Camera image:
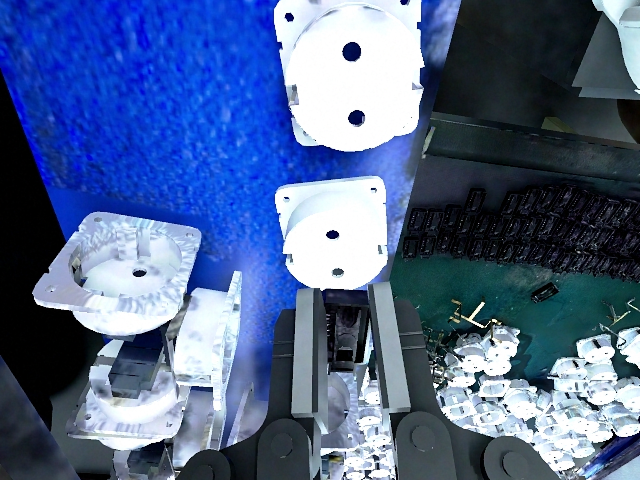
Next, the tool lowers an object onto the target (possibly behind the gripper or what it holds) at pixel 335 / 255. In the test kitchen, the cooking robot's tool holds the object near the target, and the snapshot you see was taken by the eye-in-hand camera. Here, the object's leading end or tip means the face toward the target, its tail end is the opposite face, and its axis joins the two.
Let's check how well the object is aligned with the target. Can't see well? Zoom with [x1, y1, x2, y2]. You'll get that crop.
[220, 190, 450, 420]
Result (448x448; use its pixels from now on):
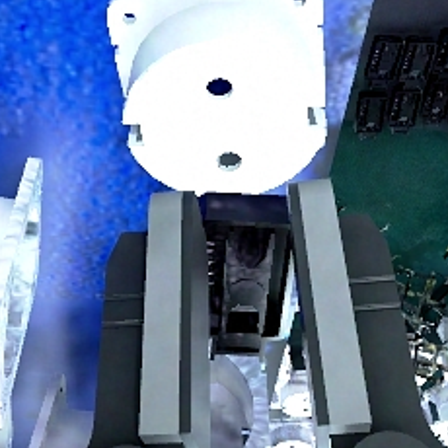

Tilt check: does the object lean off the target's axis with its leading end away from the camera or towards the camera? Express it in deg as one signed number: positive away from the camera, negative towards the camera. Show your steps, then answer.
If it were straight, the object would be seen about 49° from end-on
It's seen about 45° from end-on
Its tail end leans 49 - 45 = 4° towards the camera, so its leading end points away from the camera
Answer: 4

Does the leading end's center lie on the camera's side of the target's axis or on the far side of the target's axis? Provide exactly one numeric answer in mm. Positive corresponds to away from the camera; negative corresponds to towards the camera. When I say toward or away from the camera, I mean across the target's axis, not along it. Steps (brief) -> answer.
Leading end at (240, 263), target at (224, 127)
Gap along the axis ≈ 25.9 mm
Pushed straight on, it lands at (235, 168)
Its miss has a component of 42.1 px away from the camera
Scale that way ≈ 3.64 px/mm
Offset = 42.1 / 3.64 = 11.6 mm
Answer: 11.6

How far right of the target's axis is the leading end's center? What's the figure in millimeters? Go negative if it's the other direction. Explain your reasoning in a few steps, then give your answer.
Leading end at (240, 263), target at (224, 127)
Gap along the axis ≈ 25.9 mm
Pushed straight on, it lands at (235, 168)
Its miss has a component of 9.4 px right
Scale that way ≈ 4.81 px/mm
Offset = 9.4 / 4.81 = 2.0 mm
Answer: 2.0
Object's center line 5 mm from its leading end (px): (241, 283)
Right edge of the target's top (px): (327, 122)
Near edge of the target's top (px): (219, 40)
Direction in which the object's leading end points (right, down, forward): [0.04, -0.54, 0.84]
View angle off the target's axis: 39°
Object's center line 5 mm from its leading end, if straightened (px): (241, 284)
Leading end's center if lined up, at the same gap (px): (227, 220)
